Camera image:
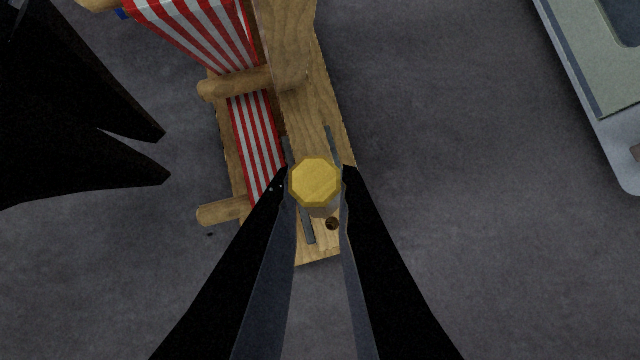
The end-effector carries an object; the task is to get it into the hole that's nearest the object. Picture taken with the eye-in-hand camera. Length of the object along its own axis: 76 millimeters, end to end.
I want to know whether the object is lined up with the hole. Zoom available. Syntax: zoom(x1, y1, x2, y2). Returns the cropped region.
zoom(270, 170, 370, 270)
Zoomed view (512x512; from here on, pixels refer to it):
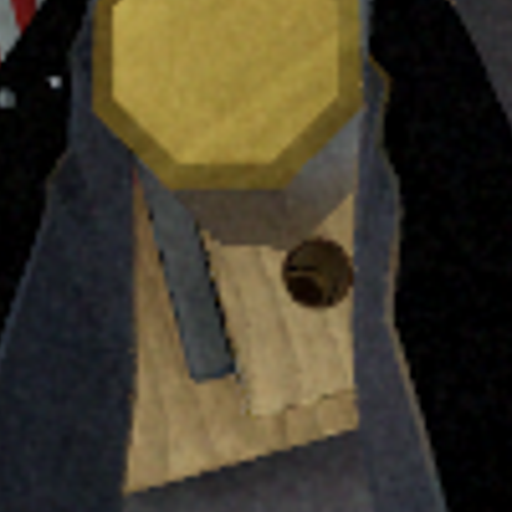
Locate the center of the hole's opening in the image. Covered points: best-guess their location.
[318, 272]
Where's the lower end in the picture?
[282, 218]
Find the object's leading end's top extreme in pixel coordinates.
[282, 185]
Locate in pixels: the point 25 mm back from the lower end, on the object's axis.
[271, 186]
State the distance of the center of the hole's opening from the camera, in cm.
17.3 cm
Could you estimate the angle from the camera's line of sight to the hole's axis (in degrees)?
6 degrees
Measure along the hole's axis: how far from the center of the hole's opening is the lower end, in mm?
Hard to tell when looking along the axis: about 23 to 41 mm. A look from the side would settle it.
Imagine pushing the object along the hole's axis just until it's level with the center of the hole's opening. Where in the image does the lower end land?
[271, 252]
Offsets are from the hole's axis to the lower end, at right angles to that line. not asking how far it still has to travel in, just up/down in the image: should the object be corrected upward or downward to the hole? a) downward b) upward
a
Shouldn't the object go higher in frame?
No
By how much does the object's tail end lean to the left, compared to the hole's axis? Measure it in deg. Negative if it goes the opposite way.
4
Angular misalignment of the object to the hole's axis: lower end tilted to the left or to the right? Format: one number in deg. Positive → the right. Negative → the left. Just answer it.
4
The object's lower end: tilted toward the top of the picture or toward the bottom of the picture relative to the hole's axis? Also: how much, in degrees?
up, 1 degree
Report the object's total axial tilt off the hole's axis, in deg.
4 degrees
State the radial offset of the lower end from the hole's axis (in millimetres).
5.5 mm
